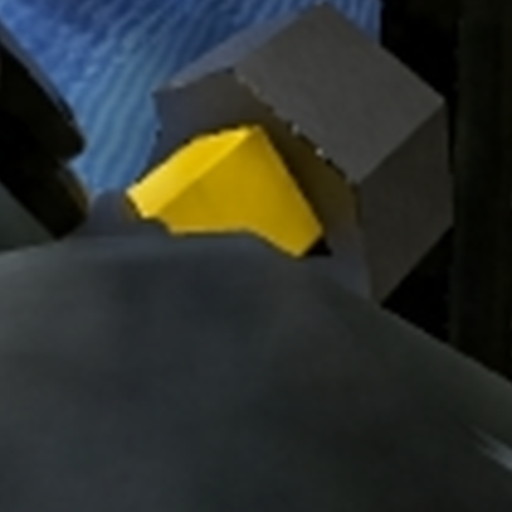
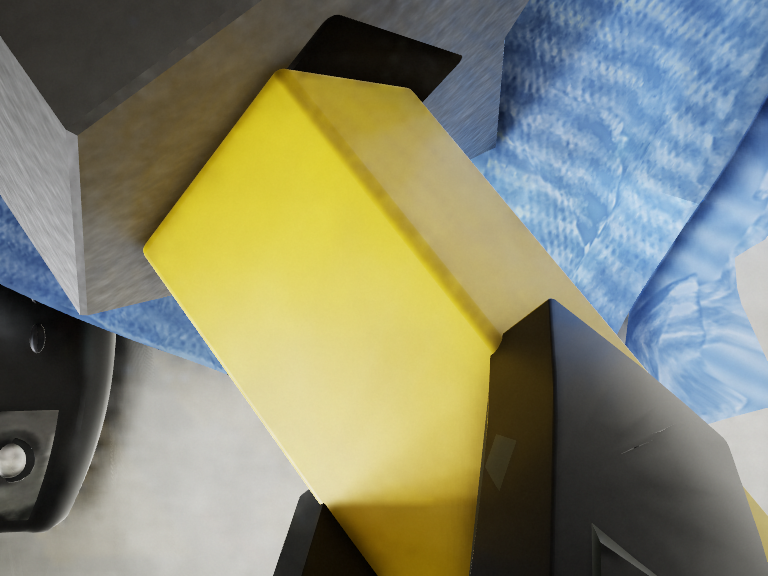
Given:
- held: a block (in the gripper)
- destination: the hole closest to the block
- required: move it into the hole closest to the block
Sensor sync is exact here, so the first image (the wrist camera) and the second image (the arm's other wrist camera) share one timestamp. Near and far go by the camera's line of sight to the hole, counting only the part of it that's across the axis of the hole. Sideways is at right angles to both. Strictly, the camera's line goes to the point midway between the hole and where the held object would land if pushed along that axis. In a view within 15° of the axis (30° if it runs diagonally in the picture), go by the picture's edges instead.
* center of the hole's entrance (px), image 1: [253, 196]
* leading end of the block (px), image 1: [257, 182]
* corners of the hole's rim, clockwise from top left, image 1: [181, 142], [258, 126], [335, 257], [249, 257]
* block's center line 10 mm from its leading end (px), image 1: [226, 209]
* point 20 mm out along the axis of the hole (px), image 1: [190, 250]
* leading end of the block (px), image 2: [281, 161]
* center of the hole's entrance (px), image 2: [319, 142]
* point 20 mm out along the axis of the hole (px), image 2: [422, 273]
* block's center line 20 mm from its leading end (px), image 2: [386, 297]
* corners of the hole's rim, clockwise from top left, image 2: [331, 12], [465, 56], [313, 219], [149, 242]
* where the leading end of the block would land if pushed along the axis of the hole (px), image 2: [280, 161]
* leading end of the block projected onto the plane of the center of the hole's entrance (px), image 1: [258, 182]
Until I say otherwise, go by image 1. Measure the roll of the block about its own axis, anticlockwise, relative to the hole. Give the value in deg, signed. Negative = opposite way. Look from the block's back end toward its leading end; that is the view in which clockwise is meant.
1
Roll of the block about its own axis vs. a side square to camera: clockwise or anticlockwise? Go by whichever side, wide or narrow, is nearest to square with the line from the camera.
clockwise
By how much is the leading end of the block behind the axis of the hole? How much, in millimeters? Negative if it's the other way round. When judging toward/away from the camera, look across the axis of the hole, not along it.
-5.4
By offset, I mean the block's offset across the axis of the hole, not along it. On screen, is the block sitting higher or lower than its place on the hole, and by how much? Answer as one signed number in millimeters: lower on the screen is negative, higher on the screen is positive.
+1.6 mm
